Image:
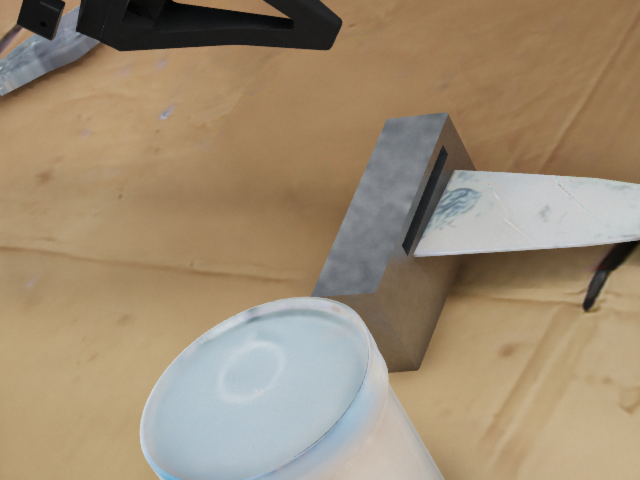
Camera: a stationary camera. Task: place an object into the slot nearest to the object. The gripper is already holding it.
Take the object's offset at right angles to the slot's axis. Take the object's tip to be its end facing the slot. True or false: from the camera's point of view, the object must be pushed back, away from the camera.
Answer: False
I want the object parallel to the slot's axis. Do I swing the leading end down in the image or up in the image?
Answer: Down
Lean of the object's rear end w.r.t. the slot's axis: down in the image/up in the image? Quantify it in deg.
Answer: Down, 5°
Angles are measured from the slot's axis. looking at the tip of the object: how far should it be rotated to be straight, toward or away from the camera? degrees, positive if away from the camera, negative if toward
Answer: +4°
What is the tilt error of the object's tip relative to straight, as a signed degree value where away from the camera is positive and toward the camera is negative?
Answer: -4°
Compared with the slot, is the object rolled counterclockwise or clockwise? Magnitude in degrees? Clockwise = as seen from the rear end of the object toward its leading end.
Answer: Clockwise, 5°
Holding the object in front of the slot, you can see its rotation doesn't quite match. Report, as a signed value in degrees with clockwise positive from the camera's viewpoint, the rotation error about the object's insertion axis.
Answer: +5 degrees
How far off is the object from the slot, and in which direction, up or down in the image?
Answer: 5.3 mm down
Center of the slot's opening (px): (425, 199)
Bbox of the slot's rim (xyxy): [401, 144, 448, 256]
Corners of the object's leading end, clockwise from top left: (454, 169), (454, 172), (413, 257), (412, 254)
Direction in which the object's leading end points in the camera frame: [-0.90, -0.01, 0.43]
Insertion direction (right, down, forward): [-0.86, 0.07, 0.50]
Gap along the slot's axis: 0.9 mm
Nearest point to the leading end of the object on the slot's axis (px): (427, 199)
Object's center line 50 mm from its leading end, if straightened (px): (555, 201)
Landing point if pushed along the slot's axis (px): (432, 212)
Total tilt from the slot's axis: 6°
